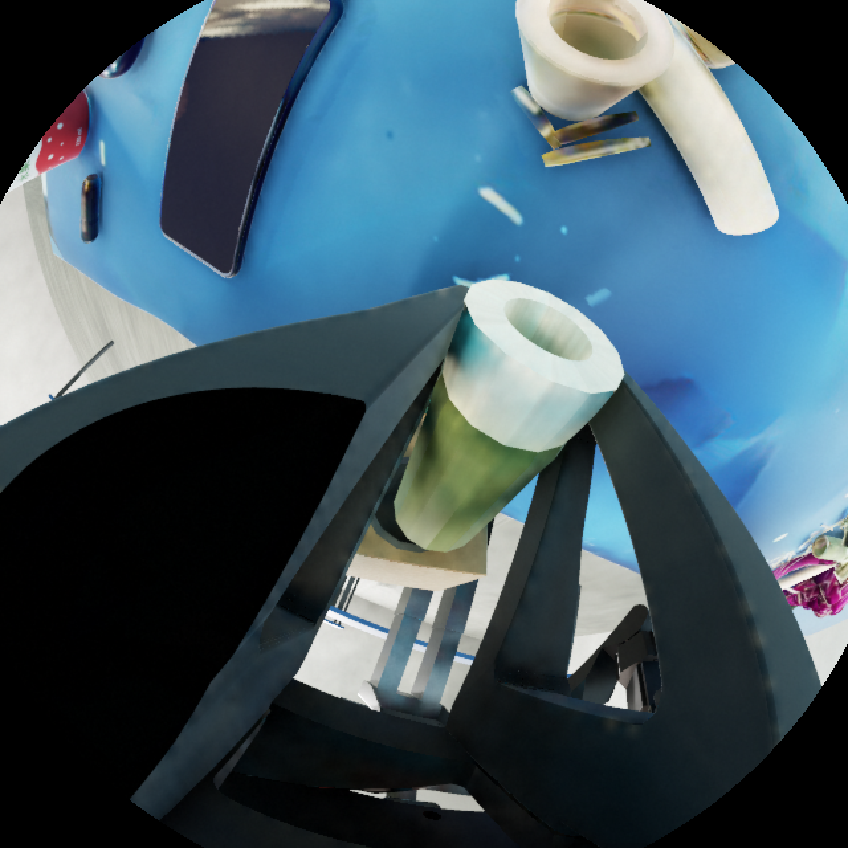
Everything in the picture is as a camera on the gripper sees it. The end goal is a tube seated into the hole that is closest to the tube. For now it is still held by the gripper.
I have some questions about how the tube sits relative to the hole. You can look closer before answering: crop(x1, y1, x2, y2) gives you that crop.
crop(250, 230, 650, 630)
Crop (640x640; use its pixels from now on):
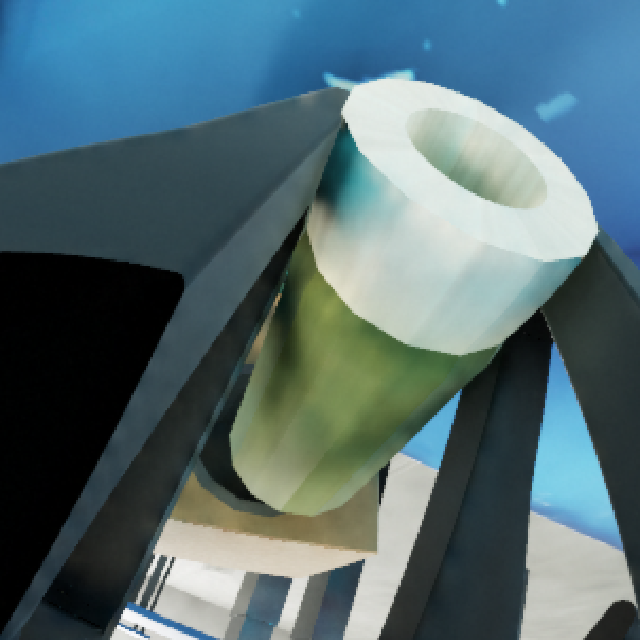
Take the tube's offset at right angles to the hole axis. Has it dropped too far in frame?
Yes
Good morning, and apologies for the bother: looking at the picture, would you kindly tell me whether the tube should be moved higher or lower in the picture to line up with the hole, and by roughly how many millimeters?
Higher, by 4.8 mm
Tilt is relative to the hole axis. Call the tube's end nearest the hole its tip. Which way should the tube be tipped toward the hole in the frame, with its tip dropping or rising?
rising
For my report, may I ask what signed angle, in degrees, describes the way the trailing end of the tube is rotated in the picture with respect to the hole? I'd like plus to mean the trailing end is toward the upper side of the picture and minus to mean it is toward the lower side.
+3°
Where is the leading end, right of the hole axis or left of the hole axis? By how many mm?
4.7 mm right
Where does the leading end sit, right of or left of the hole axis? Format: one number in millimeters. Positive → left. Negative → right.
-4.7
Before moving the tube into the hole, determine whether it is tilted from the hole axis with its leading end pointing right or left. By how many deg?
7° right
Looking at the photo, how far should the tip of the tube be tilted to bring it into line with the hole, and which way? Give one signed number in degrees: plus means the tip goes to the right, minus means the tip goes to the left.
-7°
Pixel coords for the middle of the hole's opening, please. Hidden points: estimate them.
(261, 436)
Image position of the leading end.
(300, 447)
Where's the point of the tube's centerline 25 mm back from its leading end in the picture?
(345, 377)
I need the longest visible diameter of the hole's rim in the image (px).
139
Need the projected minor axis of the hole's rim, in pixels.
120
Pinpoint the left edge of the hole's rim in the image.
(192, 425)
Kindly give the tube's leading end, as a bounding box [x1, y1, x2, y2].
[229, 387, 366, 514]
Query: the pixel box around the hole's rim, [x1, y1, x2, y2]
[193, 373, 325, 503]
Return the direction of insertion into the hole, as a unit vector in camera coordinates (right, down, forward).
[-0.35, 0.55, 0.76]
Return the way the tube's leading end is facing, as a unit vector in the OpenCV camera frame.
[-0.23, 0.61, 0.76]
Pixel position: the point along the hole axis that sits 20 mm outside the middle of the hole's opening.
(300, 393)
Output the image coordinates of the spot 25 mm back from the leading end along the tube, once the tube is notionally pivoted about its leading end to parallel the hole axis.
(366, 388)
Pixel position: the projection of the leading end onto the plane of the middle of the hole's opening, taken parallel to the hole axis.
(283, 462)
